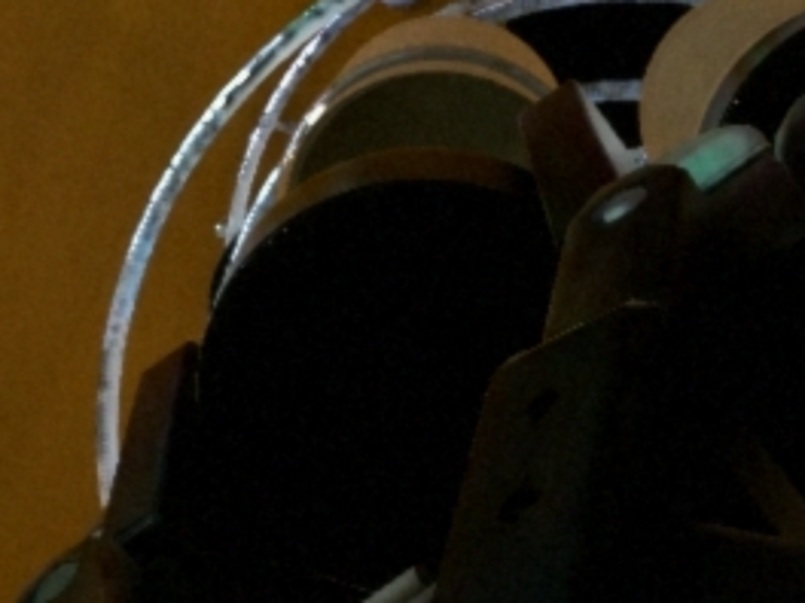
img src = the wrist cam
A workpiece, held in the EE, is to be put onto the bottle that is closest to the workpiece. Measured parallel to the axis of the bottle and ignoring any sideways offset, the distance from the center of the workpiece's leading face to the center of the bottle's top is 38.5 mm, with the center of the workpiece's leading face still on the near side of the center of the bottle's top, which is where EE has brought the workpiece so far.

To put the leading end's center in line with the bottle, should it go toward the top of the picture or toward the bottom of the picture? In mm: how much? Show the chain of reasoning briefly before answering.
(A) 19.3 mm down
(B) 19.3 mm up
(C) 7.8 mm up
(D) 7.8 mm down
Leading end at (428, 354), bottle at (438, 217)
Gap along the axis ≈ 38.5 mm
Pushed straight on, it lands at (436, 277)
Its miss has a component of 59.8 px toward the bottom of the picture
Scale that way ≈ 7.67 px/mm
Offset = 59.8 / 7.67 = 7.8 mm
Final answer: C
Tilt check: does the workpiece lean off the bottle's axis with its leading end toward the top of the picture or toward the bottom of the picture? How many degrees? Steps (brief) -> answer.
Leading end at (428, 354)
10 mm back along its center line: (425, 393)
If it were straight, that would be at (425, 380)
The difference has a component of 13.3 px toward the bottom of the picture
At about 9.73 px/mm, that's 13.3 / 9.73 = 1.4 mm
Its tail end leans asin(1.4 / 10) = 8° that way, so its leading end points toward the top of the picture
Final answer: 8° up
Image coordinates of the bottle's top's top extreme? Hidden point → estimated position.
(437, 70)
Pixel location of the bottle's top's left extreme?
(291, 217)
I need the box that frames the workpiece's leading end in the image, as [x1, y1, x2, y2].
[212, 145, 643, 544]
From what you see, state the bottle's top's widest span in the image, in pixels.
292
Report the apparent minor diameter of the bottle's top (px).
282
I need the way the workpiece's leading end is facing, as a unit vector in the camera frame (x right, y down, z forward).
[0.00, -0.34, 0.94]
